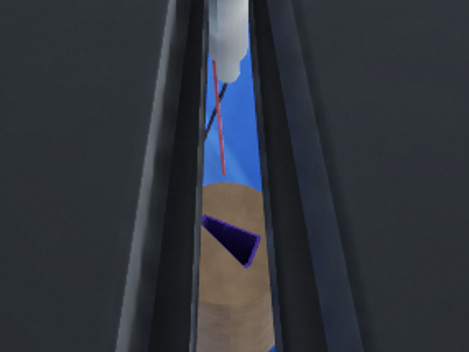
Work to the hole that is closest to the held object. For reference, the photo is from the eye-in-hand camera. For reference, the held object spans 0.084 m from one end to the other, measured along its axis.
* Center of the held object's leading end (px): [209, 169]
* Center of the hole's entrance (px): [225, 241]
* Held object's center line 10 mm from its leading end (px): [207, 130]
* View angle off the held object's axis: 26.6 degrees
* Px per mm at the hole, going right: 8.2
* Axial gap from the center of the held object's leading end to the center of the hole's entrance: 2.8 mm
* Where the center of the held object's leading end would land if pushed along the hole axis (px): [210, 179]

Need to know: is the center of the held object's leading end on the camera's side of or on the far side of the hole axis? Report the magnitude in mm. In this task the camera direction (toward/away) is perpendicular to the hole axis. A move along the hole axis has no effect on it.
8.3 mm to the far side

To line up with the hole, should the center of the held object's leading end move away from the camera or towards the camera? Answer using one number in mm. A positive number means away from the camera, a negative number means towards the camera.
-8.3

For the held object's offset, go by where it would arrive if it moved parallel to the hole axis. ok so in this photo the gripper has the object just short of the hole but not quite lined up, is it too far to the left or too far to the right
too far to the left

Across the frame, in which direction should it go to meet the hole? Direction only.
right
